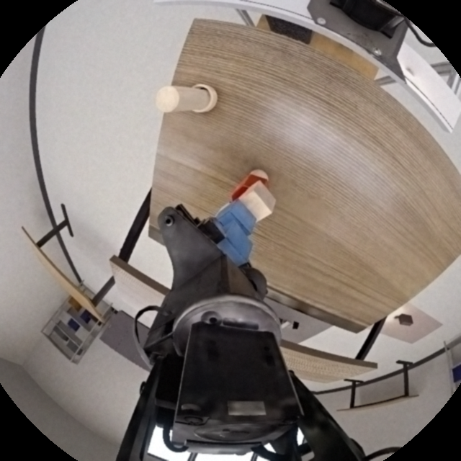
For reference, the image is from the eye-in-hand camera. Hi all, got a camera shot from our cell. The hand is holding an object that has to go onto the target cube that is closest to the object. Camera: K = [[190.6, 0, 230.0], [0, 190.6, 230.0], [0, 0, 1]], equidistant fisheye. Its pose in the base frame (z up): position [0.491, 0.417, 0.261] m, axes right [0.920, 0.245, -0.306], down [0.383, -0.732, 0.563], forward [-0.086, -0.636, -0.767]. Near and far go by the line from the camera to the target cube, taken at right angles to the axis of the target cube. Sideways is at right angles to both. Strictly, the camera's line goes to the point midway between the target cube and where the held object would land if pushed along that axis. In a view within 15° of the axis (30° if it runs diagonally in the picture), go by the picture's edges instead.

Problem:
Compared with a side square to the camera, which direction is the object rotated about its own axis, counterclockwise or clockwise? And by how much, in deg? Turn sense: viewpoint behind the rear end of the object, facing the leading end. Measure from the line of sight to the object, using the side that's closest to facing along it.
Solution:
26.8° clockwise
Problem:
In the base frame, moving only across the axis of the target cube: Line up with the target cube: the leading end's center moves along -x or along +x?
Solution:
-x
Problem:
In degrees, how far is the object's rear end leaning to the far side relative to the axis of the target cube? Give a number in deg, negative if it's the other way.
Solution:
-9.8
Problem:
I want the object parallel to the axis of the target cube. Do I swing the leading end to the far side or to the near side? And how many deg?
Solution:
9.8° to the near side
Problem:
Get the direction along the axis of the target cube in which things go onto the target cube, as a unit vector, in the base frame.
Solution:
[0.00, 0.00, -1.00]
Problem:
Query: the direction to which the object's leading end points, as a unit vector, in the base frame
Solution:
[0.00, -0.17, -0.99]
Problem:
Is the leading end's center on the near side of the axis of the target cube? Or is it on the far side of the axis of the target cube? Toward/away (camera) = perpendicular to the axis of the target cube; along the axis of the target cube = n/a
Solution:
far side
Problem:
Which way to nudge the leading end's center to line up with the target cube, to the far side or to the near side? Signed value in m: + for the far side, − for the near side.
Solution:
-0.0039
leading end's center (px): (231, 239)
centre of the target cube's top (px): (229, 230)
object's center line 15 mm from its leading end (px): (226, 248)
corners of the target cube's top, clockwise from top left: (208, 226), (229, 210), (251, 234), (229, 247)
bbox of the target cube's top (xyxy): [208, 210, 251, 247]
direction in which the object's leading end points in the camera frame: [0.26, -0.43, 0.86]
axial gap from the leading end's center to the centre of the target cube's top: 0.0064 m
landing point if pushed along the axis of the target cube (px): (233, 235)
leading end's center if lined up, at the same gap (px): (227, 234)
